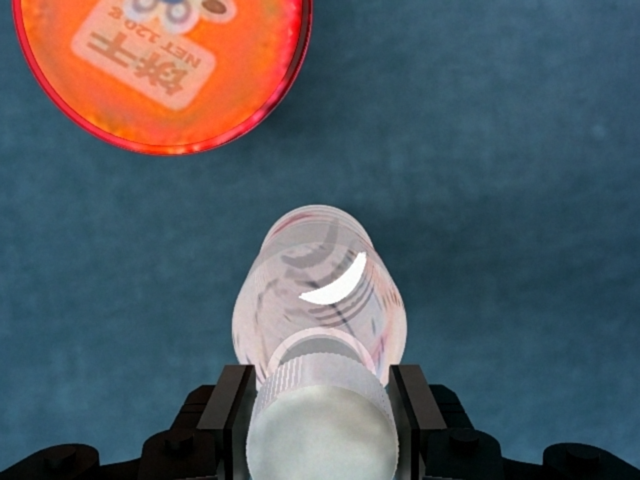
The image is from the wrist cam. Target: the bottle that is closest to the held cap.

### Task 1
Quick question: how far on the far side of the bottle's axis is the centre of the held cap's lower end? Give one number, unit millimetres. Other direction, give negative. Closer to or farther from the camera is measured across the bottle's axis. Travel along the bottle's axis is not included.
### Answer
-4

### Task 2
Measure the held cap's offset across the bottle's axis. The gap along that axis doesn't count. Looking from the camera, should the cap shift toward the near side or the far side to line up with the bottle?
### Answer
Far side

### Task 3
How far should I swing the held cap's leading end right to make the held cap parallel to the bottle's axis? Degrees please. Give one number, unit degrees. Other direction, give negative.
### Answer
-1
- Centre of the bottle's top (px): (321, 381)
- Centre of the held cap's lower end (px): (322, 418)
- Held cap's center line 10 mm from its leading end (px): (322, 438)
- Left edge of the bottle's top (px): (265, 383)
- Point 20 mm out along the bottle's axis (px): (322, 410)
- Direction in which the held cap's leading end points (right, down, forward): [0.00, -0.17, 0.99]
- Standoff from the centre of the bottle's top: 34 mm
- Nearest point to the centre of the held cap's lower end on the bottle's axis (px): (322, 434)
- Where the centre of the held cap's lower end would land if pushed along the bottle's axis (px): (320, 367)
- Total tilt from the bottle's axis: 1°
